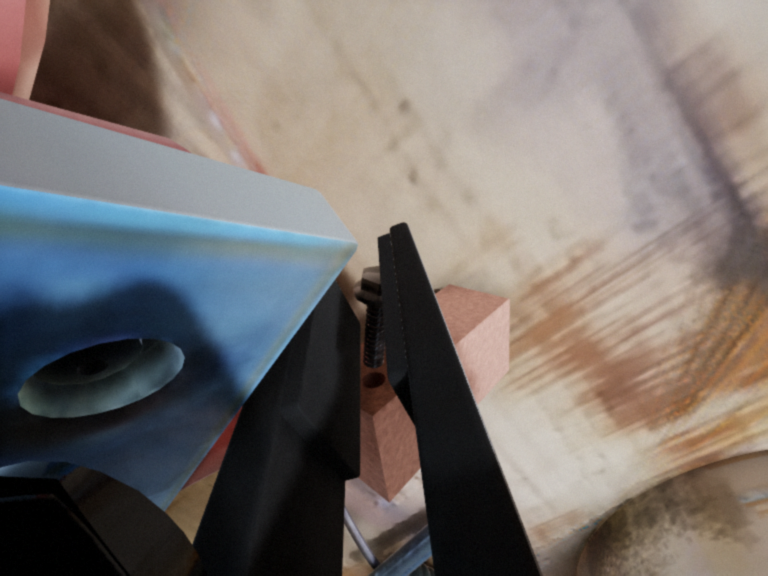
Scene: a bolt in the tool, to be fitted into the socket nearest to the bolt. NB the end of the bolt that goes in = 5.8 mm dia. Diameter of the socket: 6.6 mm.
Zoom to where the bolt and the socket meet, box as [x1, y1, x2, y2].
[280, 260, 430, 410]
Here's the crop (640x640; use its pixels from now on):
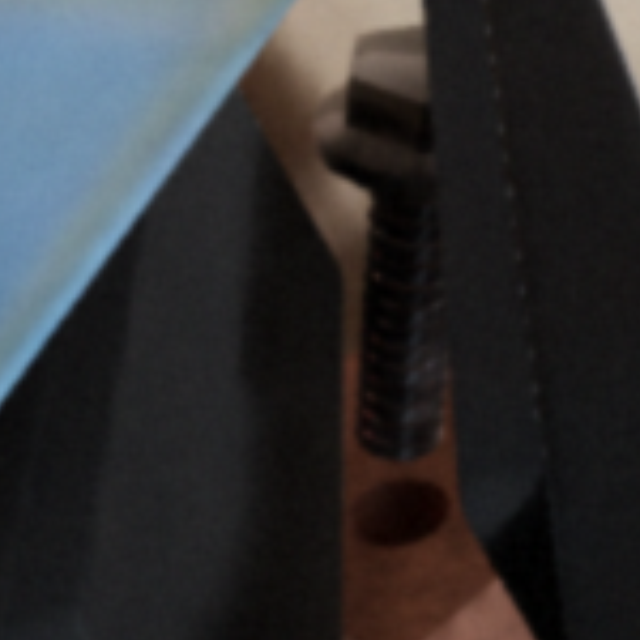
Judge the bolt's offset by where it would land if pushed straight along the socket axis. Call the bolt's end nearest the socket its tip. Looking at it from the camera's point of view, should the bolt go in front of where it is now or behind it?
front
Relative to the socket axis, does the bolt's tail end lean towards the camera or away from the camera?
towards
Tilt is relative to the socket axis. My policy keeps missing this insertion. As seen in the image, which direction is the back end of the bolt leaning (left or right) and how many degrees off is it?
Right, 11 degrees
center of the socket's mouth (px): (399, 511)
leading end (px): (397, 440)
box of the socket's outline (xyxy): [348, 479, 449, 546]
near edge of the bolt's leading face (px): (402, 471)
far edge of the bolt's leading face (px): (392, 411)
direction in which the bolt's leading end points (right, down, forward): [-0.08, 0.87, 0.49]
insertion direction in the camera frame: [0.13, 0.89, 0.43]
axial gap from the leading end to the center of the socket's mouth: 2.3 mm
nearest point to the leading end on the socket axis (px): (393, 482)
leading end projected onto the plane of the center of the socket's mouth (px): (402, 469)
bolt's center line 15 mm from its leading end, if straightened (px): (361, 239)
